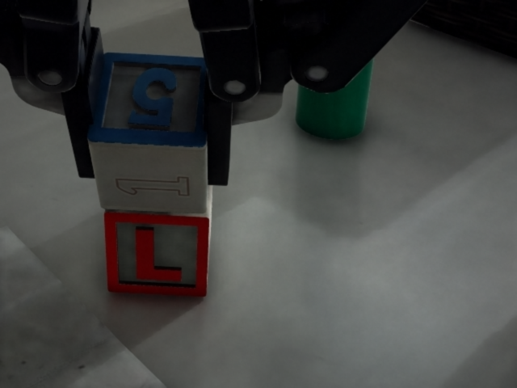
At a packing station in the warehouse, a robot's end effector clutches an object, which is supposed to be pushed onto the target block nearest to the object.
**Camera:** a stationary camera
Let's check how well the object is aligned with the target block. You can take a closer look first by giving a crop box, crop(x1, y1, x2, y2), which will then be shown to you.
crop(30, 60, 270, 300)
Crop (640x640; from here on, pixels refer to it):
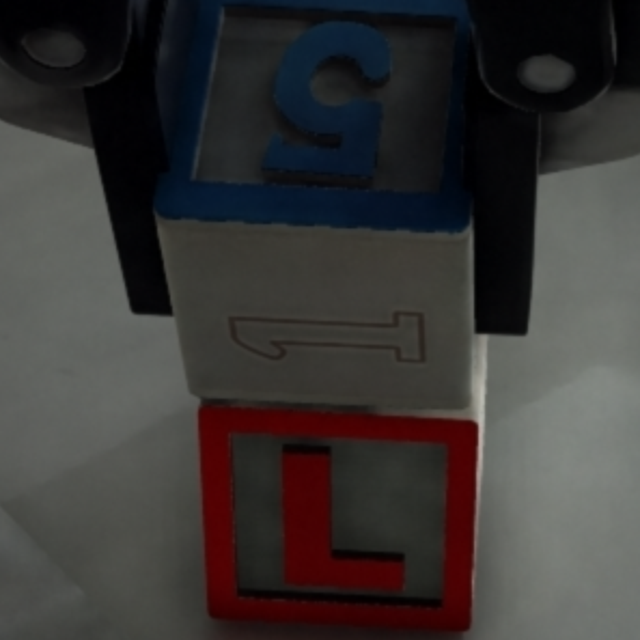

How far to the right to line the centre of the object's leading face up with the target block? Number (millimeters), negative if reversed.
+1

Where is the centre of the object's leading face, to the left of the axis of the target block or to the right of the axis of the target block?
Left

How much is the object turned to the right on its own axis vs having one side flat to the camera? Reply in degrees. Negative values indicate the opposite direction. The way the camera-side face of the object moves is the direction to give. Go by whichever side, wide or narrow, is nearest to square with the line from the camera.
-9

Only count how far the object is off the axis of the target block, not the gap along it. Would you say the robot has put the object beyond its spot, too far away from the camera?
No

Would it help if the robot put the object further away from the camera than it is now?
Yes

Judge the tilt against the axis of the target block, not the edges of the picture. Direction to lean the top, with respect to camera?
Away from the camera.

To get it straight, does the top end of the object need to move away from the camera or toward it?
Away
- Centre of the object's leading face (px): (342,287)
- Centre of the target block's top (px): (351,333)
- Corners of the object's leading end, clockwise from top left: (222,170), (489,185), (471,412), (185,397)
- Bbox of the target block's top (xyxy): [196, 253, 491, 420]
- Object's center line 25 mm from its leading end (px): (330,134)
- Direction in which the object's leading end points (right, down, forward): [-0.05, 0.56, 0.82]
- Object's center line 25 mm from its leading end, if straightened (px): (342,75)
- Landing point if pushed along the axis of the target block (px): (342,349)
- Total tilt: 21°
